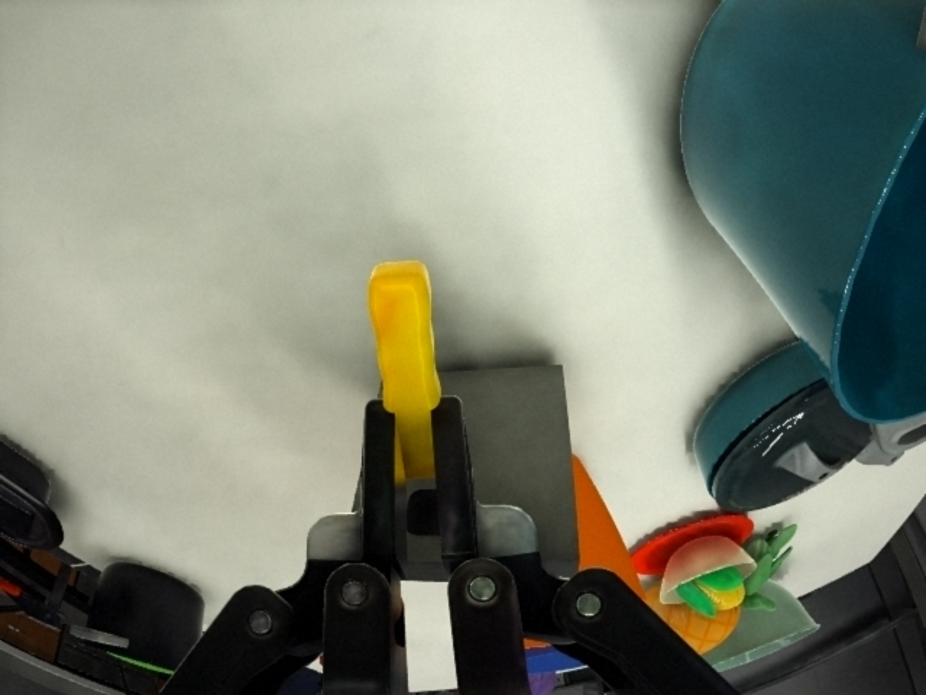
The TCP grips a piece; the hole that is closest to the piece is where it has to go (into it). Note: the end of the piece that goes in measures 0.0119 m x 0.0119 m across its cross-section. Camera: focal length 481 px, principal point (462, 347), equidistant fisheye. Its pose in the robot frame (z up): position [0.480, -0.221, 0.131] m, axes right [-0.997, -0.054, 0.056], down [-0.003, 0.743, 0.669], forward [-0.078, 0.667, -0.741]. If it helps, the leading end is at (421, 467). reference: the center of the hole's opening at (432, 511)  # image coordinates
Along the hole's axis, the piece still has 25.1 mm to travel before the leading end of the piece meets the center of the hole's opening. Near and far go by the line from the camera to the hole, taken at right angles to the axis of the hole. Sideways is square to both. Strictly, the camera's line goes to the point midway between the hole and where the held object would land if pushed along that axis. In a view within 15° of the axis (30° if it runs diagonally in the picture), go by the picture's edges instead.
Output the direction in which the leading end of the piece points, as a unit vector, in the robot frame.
[-0.09, 0.97, 0.21]

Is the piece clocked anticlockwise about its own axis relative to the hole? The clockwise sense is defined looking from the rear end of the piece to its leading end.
Yes

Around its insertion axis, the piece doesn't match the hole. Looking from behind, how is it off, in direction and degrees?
Counter-clockwise by 8°

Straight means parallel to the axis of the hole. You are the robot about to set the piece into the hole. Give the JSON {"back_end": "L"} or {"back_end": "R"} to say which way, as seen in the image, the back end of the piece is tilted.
{"back_end": "R"}

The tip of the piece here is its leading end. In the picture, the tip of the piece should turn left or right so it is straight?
right

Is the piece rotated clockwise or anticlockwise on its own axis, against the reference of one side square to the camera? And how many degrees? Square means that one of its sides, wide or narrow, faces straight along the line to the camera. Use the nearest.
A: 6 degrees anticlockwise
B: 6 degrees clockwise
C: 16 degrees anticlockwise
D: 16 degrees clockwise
B

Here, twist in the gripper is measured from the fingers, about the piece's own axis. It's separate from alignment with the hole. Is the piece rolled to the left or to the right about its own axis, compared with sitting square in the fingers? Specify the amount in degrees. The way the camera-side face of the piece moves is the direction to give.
Left, 1 degree

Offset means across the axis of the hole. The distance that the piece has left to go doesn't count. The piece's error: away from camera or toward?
Toward the camera.

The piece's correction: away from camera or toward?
Away from the camera.

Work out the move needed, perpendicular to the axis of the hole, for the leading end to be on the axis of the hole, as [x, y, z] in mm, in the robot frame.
[2.3, 0.5, -0.5]

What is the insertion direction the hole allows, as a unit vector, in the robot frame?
[-0.20, 0.98, 0.00]

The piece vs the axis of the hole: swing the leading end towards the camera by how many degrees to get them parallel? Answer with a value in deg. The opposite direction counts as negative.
-10

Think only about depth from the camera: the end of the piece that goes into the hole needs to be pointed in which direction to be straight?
Away from the camera
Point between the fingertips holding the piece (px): (415, 418)
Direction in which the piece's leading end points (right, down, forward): [0.04, 0.87, 0.50]
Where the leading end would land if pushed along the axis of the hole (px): (440, 512)
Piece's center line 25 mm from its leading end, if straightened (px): (397, 404)
